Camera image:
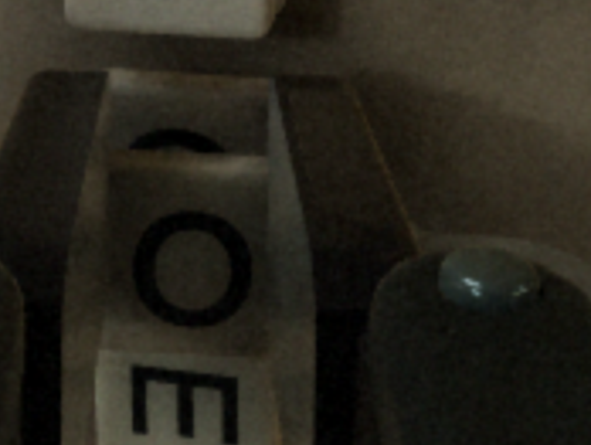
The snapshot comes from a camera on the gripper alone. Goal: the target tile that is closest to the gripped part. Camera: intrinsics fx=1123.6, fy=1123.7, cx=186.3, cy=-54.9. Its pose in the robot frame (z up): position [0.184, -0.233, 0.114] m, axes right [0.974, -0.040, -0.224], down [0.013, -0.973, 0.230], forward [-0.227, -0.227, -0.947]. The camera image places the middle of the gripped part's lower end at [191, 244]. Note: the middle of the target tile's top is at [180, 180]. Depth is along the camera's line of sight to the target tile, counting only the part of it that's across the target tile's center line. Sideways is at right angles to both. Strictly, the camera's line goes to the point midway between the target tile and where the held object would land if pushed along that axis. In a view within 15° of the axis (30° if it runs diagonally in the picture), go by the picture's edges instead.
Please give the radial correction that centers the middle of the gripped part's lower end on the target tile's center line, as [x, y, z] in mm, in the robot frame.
[-1.6, 5.0, 0.0]
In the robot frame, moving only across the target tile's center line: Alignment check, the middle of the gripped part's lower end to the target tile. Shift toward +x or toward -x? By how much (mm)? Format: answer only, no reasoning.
-x, 1.6 mm
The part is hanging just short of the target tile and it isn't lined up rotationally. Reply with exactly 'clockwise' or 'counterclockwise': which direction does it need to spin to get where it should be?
counterclockwise
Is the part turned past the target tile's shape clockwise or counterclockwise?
clockwise
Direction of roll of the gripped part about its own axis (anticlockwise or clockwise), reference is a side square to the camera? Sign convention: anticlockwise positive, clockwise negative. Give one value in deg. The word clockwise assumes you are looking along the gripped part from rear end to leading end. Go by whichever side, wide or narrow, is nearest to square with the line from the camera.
+3
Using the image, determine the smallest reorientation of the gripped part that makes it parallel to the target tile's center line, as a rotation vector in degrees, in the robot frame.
[-1, -10, 0]
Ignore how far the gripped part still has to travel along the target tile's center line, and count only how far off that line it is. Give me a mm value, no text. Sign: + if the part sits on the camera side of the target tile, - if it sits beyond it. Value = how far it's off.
-3.8
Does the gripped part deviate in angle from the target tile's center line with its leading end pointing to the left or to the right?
Left
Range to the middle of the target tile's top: 11.0 cm
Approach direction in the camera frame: [0.22, -0.23, 0.95]
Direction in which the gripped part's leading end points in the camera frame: [0.05, -0.24, 0.97]
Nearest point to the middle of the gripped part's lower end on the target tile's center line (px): [173, 193]
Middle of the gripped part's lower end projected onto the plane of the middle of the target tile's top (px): [197, 229]
